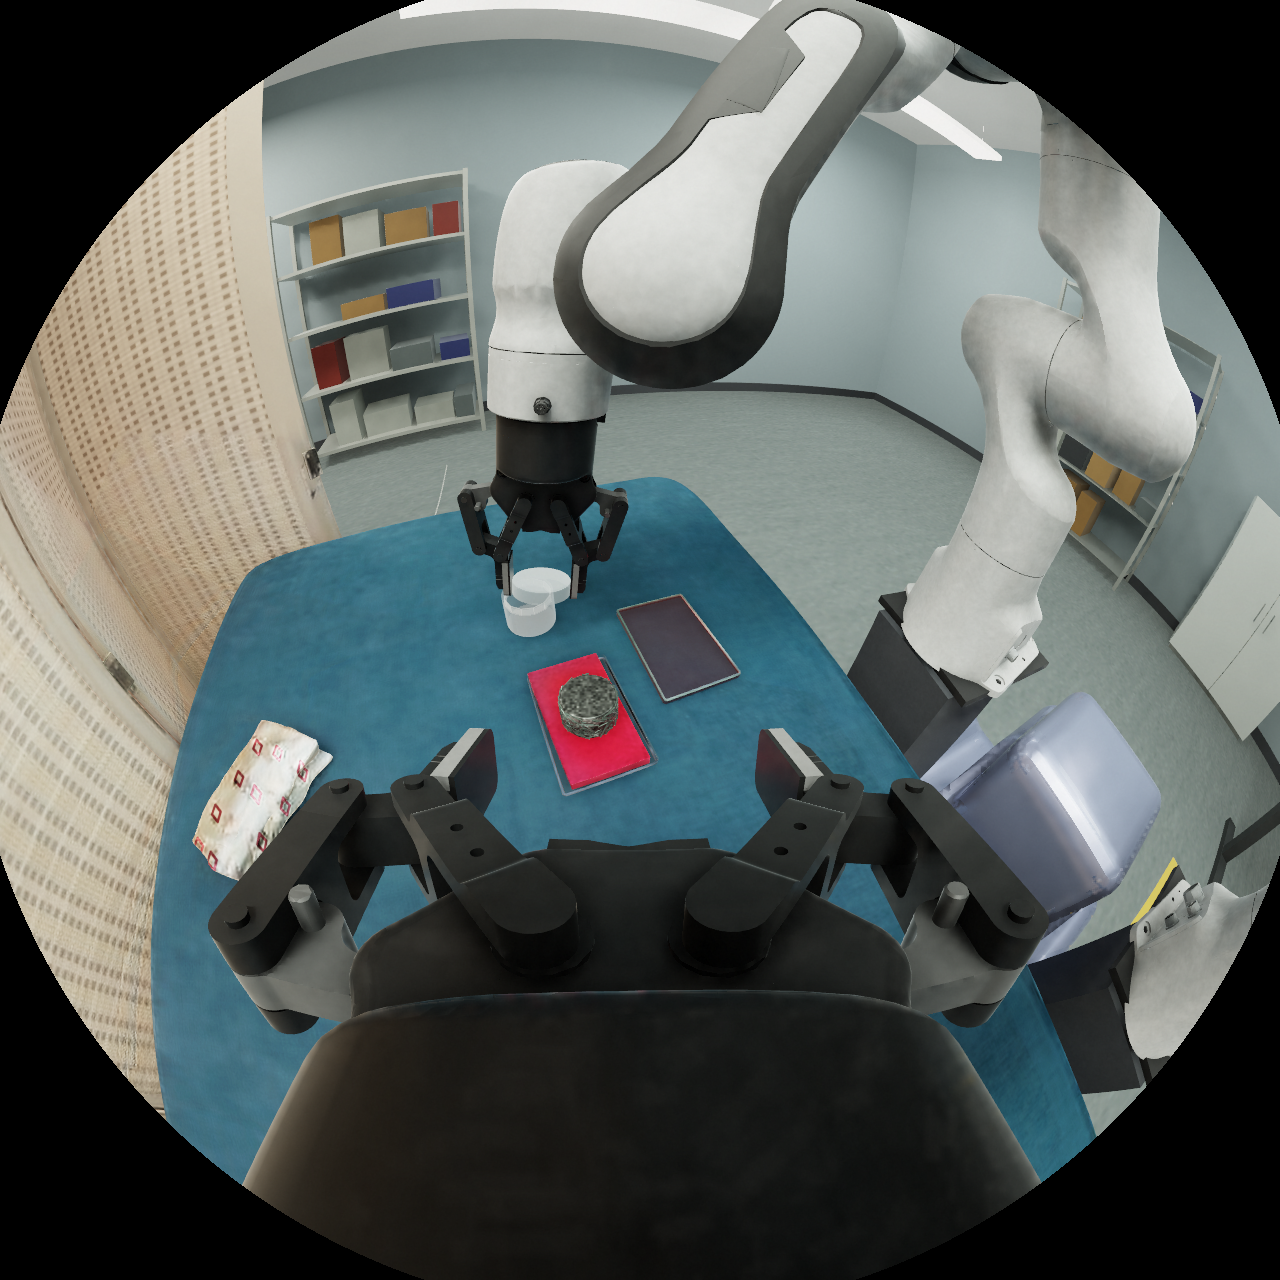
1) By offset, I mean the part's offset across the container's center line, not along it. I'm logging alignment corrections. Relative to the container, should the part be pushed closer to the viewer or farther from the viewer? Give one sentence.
It should be pushed farther from the viewer.
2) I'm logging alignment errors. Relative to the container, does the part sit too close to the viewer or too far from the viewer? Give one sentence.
It sits too close to the viewer.
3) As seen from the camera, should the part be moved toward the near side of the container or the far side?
far
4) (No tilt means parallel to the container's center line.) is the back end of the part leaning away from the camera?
yes
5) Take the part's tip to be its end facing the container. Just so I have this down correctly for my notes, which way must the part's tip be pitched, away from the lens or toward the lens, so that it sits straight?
Away
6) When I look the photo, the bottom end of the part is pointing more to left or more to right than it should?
left
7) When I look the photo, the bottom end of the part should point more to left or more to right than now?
right
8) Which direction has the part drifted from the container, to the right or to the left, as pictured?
It has drifted to the right.
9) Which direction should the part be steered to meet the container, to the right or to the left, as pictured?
It should be steered to the left.
